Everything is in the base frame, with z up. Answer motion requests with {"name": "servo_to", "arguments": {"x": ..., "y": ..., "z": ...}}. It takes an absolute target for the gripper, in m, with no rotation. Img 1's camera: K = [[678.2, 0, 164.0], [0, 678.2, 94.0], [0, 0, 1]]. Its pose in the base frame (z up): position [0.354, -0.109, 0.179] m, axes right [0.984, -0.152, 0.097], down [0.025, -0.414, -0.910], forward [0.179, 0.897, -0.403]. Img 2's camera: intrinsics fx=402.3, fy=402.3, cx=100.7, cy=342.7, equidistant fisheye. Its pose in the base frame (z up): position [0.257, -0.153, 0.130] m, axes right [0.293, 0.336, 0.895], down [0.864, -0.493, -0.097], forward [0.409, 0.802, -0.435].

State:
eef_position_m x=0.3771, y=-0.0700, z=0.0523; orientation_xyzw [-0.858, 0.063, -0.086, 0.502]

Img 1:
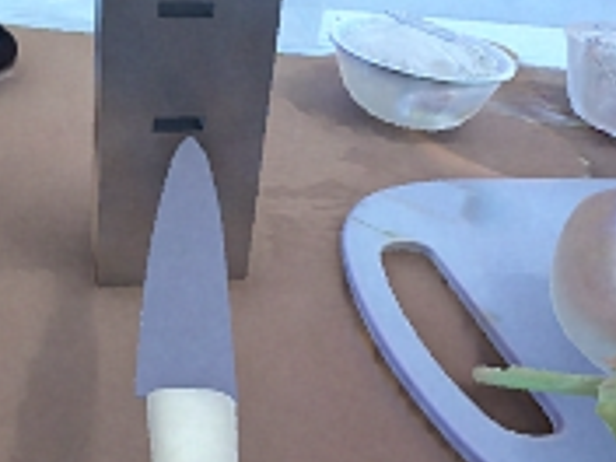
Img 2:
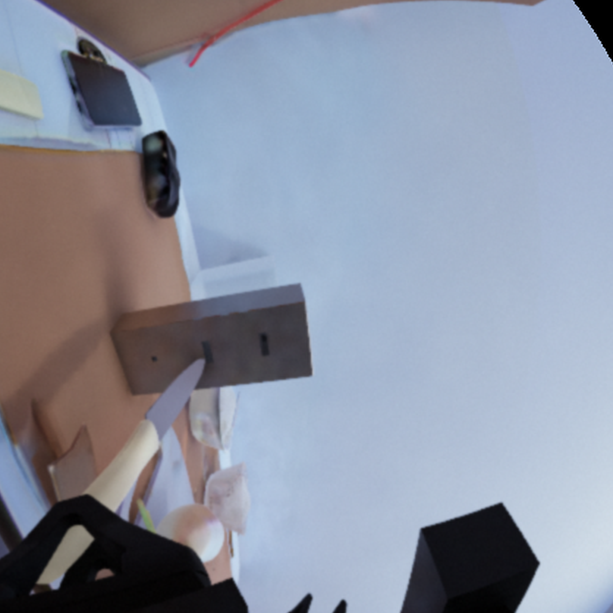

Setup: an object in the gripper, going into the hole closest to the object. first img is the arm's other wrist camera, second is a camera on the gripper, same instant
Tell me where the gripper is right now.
x=0.3771, y=-0.0700, z=0.0523
